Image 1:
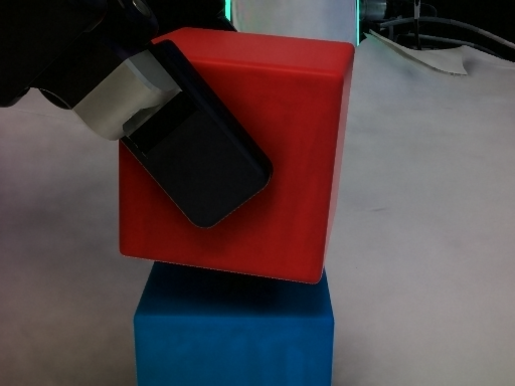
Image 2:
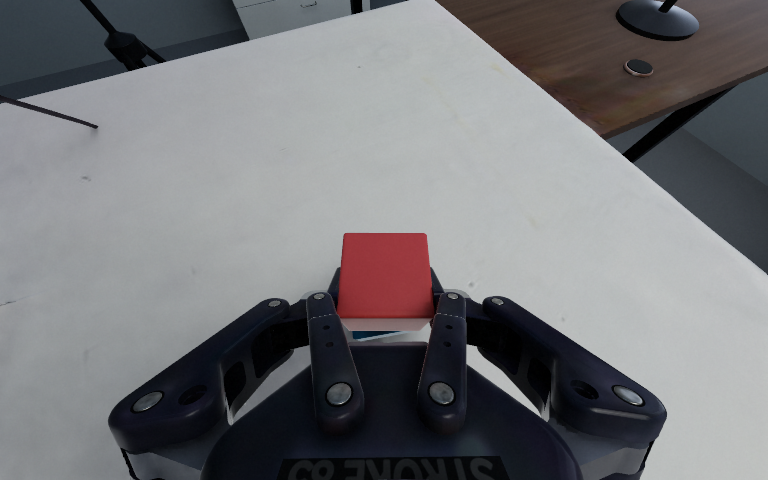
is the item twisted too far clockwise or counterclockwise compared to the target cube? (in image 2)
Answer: clockwise

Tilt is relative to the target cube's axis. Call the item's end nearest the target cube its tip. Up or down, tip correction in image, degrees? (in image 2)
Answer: Up 4°

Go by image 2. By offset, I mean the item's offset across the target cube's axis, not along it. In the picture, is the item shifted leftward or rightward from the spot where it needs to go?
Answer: It's shifted rightward.

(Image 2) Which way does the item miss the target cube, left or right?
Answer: right

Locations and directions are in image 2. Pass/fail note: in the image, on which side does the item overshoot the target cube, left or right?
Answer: Right

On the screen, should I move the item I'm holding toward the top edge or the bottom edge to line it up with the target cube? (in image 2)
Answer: bottom
